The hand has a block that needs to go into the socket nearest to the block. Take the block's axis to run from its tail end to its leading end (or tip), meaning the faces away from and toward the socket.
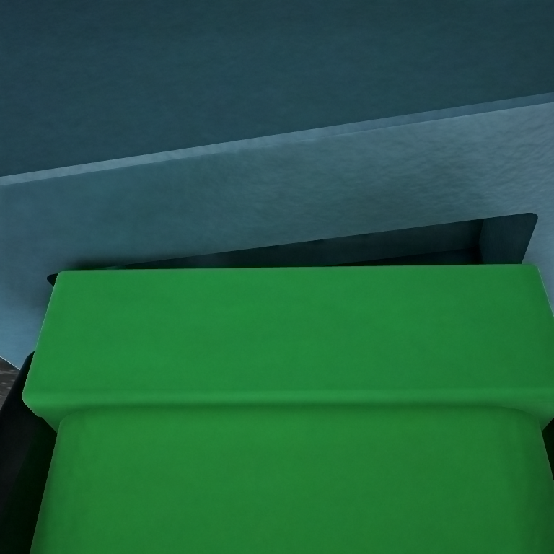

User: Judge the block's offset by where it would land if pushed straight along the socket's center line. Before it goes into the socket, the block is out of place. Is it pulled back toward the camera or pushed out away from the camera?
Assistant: Pulled back

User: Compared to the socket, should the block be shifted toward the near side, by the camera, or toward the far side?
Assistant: Toward the far side, 2.0 mm.

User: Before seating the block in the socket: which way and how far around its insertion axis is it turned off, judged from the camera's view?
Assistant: clockwise 8°

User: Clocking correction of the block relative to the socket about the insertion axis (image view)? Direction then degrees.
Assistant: CCW 8 deg

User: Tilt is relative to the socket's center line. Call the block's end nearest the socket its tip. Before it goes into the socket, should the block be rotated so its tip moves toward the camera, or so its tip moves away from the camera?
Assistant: It should be rotated so its tip moves toward the camera.

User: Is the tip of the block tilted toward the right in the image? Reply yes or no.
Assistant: yes
